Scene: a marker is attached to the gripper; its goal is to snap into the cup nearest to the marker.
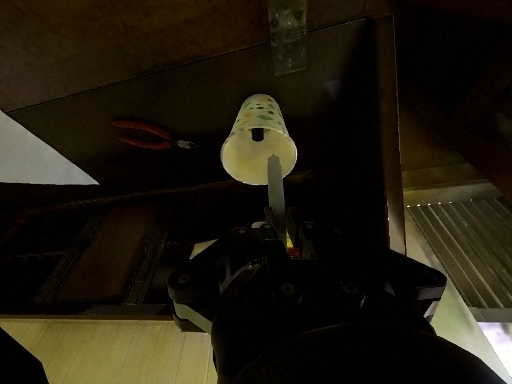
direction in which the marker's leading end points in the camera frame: [-0.02, -0.91, 0.41]
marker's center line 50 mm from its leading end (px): [276, 194]
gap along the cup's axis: 0.1 mm
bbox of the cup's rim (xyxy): [223, 128, 294, 183]
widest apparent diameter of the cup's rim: 72 px
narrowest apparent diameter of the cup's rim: 55 px
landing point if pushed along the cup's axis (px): [273, 154]
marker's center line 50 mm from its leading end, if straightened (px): [275, 188]
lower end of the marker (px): [273, 154]

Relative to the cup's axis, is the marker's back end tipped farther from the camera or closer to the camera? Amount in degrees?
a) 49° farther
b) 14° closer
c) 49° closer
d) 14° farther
d

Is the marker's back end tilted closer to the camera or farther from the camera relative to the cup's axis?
farther
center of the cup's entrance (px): [258, 160]

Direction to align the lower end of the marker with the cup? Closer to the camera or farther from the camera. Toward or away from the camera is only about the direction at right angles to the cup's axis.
farther

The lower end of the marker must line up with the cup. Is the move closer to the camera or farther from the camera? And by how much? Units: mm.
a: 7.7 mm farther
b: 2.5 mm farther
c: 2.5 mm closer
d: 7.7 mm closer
a
